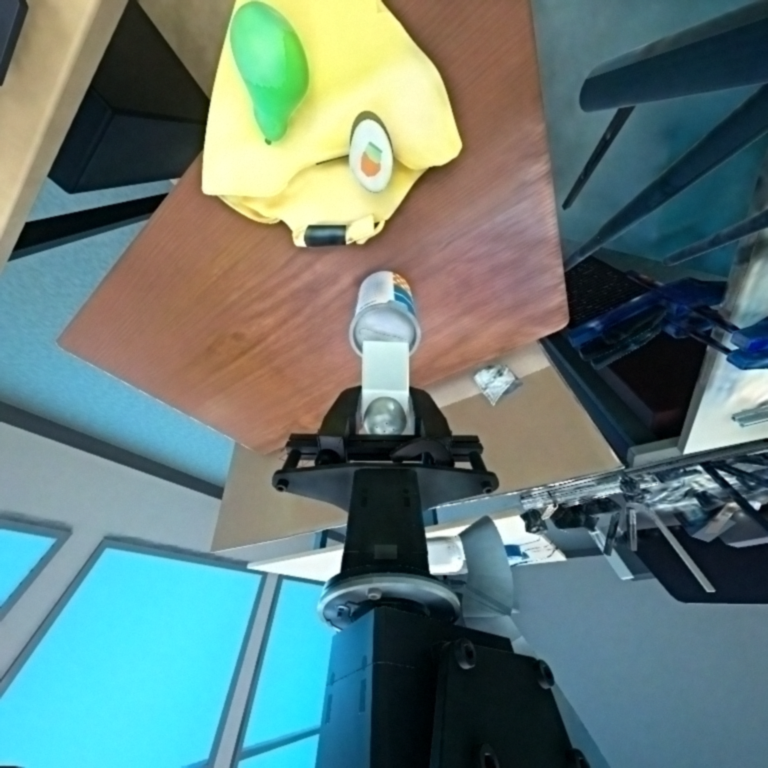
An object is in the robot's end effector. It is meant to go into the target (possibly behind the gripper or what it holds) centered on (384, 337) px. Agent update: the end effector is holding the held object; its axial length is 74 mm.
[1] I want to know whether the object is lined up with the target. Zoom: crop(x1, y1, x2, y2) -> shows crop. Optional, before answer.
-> crop(290, 270, 530, 510)
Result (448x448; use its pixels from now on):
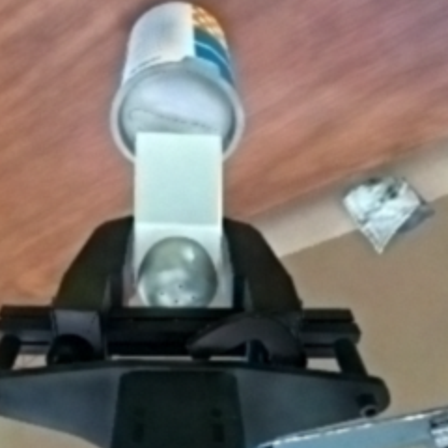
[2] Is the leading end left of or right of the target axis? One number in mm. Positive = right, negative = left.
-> 0
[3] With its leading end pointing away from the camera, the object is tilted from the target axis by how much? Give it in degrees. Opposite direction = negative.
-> 7
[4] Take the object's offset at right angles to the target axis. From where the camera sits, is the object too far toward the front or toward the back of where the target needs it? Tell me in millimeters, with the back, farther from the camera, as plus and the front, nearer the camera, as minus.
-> -3 mm
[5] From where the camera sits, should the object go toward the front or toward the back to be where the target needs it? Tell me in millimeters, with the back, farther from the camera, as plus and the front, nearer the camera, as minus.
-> +3 mm
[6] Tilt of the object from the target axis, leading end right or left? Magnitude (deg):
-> 0°
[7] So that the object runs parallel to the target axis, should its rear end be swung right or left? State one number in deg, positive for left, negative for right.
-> 0
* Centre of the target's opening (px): [176, 126]
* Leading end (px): [177, 170]
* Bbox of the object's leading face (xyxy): [136, 130, 221, 205]
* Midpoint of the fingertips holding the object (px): [177, 239]
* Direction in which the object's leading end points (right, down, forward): [0.00, -0.61, 0.79]
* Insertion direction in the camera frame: [0.01, -0.70, 0.72]
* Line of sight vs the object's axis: 32°
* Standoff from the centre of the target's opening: 38 mm
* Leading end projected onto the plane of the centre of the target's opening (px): [177, 121]
